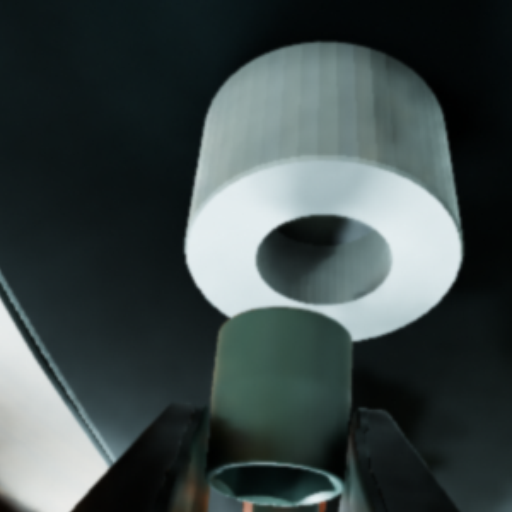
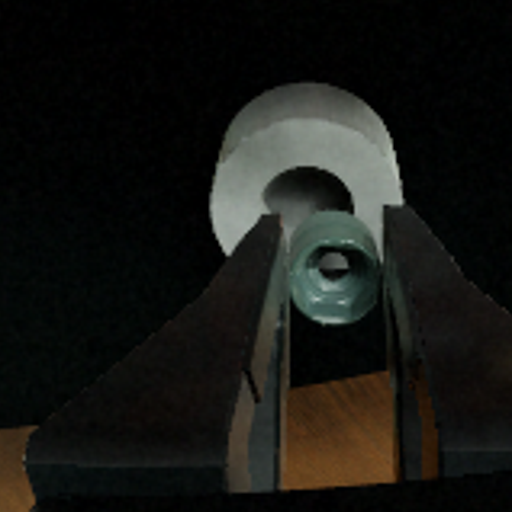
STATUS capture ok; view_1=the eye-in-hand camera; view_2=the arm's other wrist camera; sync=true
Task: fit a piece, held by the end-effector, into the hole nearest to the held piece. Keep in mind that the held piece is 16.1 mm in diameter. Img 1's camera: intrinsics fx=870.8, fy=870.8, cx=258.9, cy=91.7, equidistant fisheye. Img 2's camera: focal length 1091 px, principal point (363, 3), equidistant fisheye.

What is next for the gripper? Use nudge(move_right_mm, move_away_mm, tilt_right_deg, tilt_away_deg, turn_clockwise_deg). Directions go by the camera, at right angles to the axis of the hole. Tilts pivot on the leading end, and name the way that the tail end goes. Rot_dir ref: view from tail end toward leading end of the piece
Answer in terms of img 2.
nudge(-4.7, -2.3, -1, 9, 0)
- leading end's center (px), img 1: (285, 336)
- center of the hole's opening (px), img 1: (324, 262)
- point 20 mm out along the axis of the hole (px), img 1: (322, 387)
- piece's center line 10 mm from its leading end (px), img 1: (280, 412)
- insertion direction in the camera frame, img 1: [0.06, -0.60, 0.79]
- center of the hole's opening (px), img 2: (306, 210)
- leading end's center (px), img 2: (331, 252)
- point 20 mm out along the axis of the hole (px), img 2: (305, 253)
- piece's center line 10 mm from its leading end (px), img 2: (333, 267)
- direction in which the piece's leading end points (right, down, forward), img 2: [-0.06, -0.04, 1.00]
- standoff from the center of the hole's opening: 14.4 mm
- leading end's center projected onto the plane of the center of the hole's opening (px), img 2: (330, 221)
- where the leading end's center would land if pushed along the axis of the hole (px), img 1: (290, 249)
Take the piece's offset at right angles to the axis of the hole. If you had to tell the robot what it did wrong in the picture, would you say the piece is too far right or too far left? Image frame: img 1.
I'd say it's too far left.
